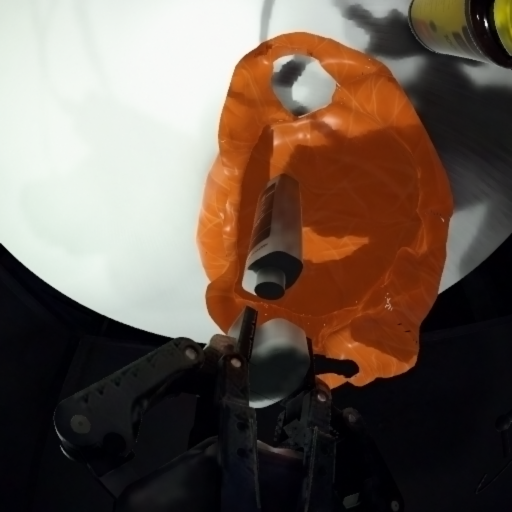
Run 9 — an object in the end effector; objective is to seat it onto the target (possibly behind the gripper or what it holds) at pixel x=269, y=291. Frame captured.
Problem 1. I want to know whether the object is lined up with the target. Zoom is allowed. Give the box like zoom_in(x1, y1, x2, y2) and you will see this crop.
zoom_in(160, 260, 330, 430)
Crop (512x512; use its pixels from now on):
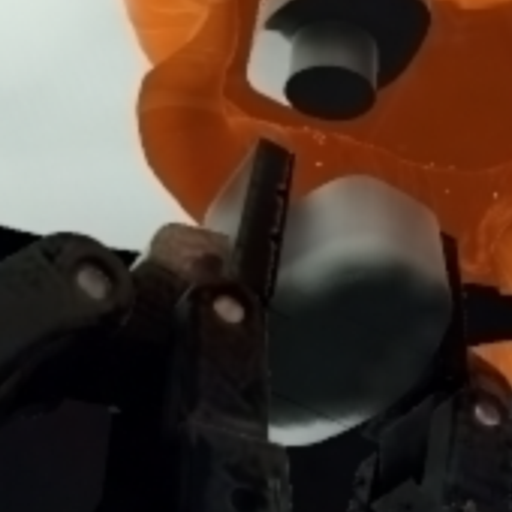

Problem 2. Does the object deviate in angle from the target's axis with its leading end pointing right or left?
left

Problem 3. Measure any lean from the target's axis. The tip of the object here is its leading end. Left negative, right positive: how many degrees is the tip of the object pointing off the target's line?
-2.8°

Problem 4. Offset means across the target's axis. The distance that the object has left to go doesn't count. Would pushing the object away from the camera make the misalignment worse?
Yes

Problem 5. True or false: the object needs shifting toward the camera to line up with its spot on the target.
True

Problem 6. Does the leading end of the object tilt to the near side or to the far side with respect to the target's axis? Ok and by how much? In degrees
far side, 26.2°

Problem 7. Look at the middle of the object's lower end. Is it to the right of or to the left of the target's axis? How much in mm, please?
right, 2.5 mm

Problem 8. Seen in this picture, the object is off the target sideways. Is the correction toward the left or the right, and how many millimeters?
Toward the left, 2.5 mm

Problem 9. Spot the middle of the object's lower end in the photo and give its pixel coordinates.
(325, 280)

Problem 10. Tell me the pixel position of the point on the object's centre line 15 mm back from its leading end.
(324, 338)

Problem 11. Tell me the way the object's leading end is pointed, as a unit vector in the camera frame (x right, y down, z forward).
[0.05, -0.32, 0.94]

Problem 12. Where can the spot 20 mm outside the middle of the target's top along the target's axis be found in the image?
(320, 182)

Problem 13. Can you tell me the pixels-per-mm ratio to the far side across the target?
3.1

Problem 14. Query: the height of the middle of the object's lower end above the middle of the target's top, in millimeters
36.8 mm

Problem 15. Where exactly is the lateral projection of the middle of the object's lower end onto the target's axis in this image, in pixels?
(311, 266)
